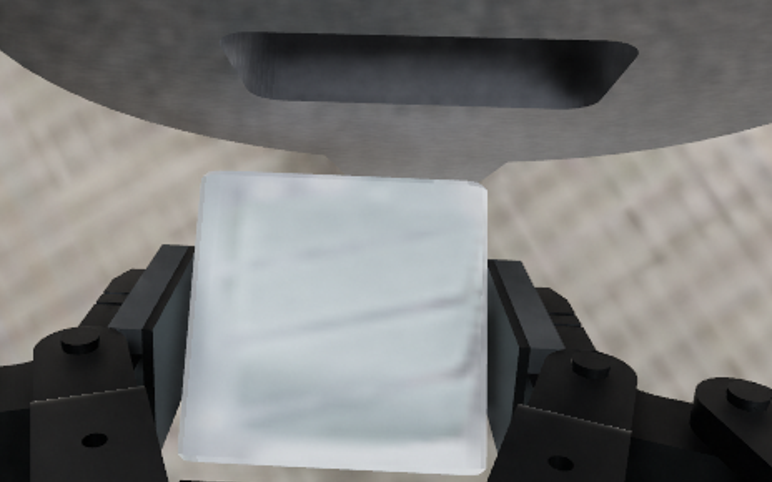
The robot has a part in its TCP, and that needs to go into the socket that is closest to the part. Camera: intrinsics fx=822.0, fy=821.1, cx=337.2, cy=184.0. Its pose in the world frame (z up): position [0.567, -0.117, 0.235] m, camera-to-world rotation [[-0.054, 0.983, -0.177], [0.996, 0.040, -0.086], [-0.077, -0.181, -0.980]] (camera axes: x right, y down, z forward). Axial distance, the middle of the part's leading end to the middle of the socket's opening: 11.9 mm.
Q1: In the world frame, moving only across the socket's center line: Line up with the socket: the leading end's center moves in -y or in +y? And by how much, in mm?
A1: +y, 13.7 mm

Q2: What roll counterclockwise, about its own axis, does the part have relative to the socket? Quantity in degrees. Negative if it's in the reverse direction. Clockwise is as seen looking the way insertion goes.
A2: -4

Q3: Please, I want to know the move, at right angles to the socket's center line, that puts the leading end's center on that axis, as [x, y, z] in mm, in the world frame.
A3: [0.0, 13.7, 35.9]

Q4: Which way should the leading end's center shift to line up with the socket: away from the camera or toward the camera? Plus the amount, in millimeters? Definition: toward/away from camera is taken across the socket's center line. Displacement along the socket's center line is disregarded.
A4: Toward, 36.4 mm

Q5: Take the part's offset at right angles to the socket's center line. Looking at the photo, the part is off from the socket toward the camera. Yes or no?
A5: No

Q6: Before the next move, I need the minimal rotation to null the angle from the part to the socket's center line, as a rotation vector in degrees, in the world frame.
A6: [0, 3, -1]

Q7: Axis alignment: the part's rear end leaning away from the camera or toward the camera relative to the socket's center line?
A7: Toward

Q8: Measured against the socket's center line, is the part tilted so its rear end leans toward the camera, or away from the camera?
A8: Toward

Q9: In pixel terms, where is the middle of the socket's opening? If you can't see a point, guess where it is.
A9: (422, 74)

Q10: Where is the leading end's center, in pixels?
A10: (344, 190)

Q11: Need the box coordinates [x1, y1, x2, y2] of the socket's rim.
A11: [210, 30, 649, 110]

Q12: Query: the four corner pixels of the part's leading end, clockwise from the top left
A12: (197, 166), (492, 179), (469, 210), (220, 199)

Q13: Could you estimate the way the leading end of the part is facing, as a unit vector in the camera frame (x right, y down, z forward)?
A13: [0.05, -0.97, 0.23]

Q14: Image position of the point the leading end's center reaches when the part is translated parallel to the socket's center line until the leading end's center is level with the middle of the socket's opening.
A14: (347, 130)
